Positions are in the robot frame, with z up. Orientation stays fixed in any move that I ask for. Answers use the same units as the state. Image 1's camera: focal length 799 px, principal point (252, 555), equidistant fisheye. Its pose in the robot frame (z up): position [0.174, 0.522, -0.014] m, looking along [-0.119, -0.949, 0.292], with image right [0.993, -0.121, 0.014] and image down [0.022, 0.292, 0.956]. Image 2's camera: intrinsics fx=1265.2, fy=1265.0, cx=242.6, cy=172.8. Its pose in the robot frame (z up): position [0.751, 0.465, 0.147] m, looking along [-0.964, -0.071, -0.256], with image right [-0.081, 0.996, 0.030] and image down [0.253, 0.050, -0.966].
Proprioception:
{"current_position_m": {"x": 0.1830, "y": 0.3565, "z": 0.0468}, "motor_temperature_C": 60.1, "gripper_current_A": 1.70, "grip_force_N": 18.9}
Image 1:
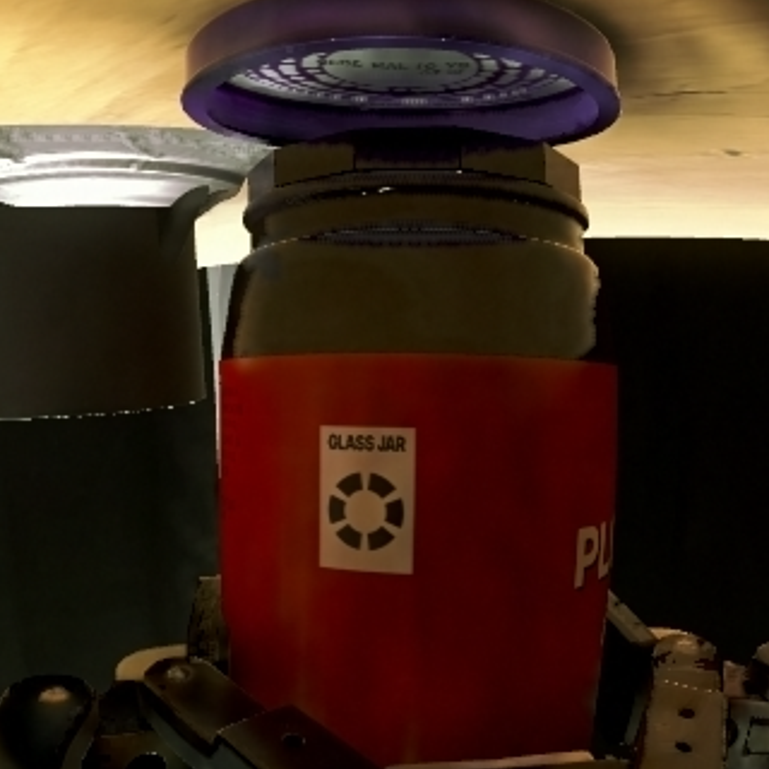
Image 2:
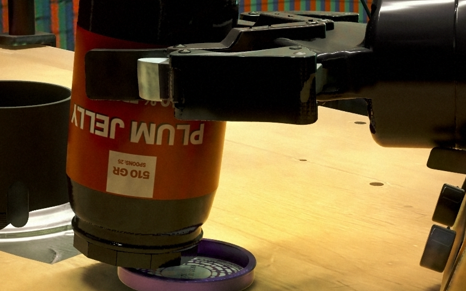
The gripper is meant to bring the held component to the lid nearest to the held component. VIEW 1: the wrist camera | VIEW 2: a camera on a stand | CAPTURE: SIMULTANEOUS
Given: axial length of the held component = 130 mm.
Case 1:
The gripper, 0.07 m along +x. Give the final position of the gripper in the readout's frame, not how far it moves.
{"x": 0.2530, "y": 0.3565, "z": 0.0468}
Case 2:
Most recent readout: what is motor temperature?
60.1 C
